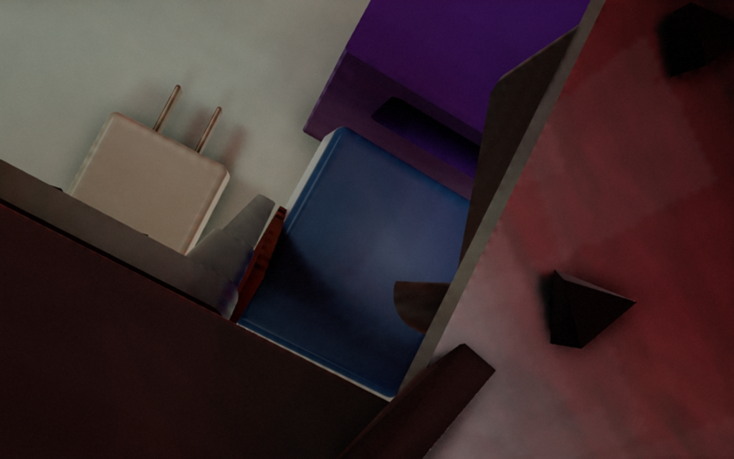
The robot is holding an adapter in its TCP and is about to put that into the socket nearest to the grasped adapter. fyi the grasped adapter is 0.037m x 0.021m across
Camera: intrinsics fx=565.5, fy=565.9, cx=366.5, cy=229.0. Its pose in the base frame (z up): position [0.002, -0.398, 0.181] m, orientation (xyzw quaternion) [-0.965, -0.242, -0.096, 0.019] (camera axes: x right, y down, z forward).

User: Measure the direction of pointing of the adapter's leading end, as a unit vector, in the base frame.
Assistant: [0.01, 1.00, 0.06]

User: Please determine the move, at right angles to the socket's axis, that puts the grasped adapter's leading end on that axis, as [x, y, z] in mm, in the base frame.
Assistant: [7.3, 0.0, 3.6]

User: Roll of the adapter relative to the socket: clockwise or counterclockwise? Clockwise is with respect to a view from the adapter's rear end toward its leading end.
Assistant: Clockwise

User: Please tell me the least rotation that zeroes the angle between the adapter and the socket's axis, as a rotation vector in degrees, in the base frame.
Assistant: [-3, 0, 1]

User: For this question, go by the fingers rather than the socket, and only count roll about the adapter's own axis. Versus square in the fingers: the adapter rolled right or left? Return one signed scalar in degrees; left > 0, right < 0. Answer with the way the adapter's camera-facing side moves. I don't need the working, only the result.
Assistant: -2

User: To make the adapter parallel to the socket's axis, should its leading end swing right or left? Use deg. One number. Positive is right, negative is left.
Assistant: -1

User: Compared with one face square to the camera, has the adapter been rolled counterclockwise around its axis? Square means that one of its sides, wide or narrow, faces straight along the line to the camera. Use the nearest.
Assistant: No

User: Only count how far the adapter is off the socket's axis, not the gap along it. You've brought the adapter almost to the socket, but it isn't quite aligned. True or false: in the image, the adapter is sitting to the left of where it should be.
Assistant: True

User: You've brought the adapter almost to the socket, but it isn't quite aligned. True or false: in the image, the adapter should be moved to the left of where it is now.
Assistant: False

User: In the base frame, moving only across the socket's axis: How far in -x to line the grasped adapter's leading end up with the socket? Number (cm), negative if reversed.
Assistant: -0.7

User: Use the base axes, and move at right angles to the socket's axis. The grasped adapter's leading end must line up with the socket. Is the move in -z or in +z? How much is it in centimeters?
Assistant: +z, 0.4 cm

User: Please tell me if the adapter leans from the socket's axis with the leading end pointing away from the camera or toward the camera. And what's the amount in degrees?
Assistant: Toward, 3°

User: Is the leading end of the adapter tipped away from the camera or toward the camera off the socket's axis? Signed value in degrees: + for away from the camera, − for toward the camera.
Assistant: -3
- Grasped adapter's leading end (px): (410, 167)
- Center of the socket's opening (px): (459, 154)
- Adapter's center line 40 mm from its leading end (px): (319, 332)
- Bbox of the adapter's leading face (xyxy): [331, 119, 496, 210]
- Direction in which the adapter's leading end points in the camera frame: [0.48, -0.87, 0.03]
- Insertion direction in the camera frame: [0.46, -0.88, 0.08]
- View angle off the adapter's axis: 81°
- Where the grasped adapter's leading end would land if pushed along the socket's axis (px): (425, 139)
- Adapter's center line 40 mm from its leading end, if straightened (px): (322, 335)
